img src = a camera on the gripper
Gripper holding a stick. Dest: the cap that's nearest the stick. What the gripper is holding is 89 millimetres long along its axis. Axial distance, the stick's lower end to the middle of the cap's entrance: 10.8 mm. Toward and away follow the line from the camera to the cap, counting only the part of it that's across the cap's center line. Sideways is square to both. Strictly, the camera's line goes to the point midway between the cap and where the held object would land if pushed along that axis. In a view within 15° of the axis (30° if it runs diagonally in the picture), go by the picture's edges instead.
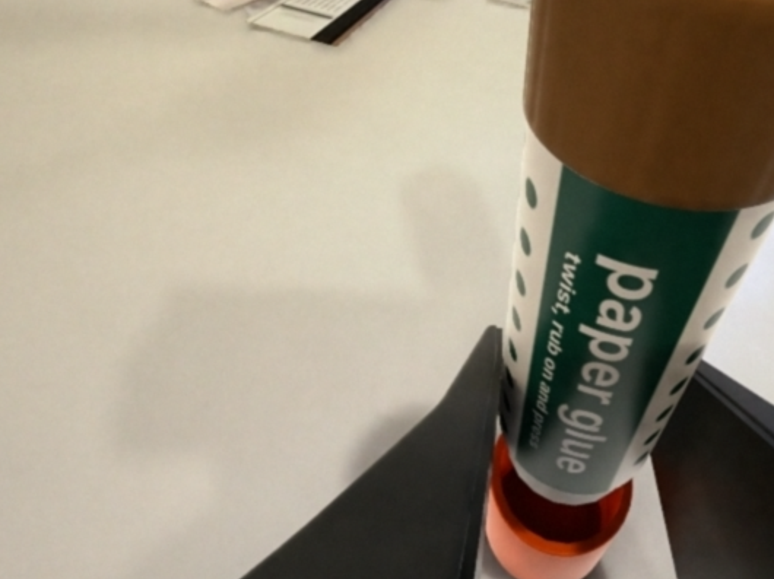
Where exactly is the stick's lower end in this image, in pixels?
(568, 436)
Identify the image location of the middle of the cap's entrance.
(562, 470)
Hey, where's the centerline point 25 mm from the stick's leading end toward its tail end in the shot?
(590, 364)
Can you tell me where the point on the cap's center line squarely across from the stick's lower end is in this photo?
(570, 447)
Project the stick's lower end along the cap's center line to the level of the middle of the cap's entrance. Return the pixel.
(560, 459)
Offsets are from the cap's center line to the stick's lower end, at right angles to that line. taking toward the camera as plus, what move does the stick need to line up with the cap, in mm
+2 mm
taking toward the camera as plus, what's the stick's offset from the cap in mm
-2 mm
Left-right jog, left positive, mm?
-1 mm
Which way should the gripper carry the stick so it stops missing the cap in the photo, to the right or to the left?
It should carry it to the right.
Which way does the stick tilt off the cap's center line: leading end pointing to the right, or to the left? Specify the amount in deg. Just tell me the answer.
1° right
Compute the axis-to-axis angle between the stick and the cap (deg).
1
